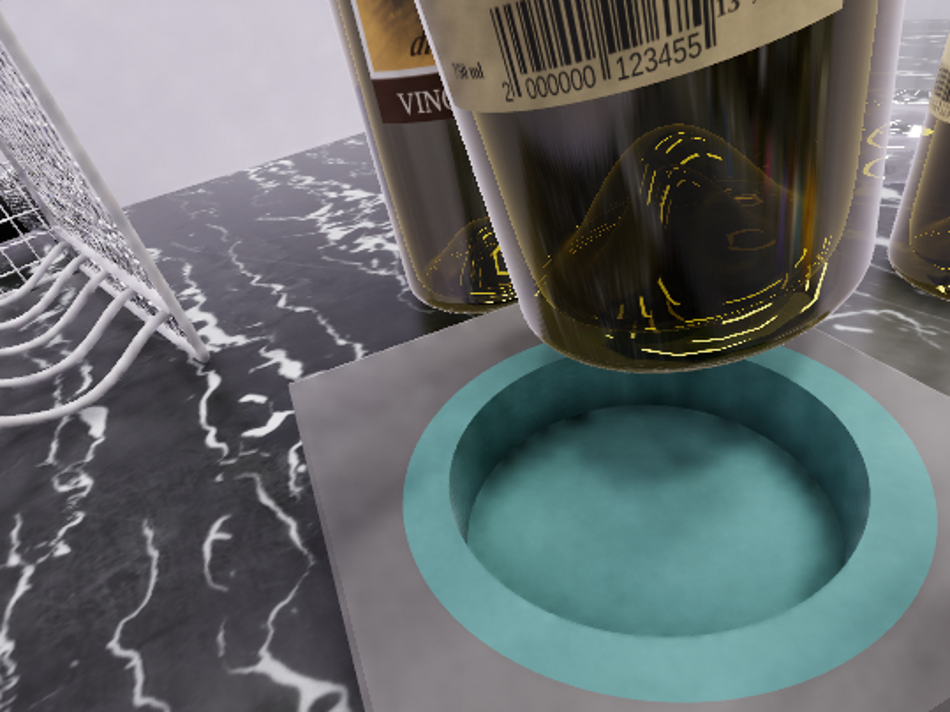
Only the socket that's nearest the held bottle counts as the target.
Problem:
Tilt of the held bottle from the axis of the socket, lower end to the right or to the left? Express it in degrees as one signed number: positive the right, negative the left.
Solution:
8
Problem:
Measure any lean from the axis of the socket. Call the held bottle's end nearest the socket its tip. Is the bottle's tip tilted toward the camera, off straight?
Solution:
No.
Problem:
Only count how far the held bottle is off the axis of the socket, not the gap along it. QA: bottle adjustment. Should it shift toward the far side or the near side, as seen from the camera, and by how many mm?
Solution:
Near side, 46.2 mm
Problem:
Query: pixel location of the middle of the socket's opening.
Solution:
x=642, y=453
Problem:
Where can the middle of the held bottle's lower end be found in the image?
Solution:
x=680, y=274
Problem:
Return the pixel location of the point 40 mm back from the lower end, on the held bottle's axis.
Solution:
x=658, y=93
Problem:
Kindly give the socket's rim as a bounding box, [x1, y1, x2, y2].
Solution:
[449, 345, 869, 637]
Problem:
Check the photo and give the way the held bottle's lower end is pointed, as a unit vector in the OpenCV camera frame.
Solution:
[0.31, 0.69, 0.66]
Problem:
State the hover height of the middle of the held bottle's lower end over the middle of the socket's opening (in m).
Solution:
0.0145 m
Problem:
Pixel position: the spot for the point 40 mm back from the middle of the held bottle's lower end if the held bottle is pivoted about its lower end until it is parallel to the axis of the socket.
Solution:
x=689, y=81
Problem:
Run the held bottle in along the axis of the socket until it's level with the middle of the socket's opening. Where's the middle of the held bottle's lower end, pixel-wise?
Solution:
x=678, y=327
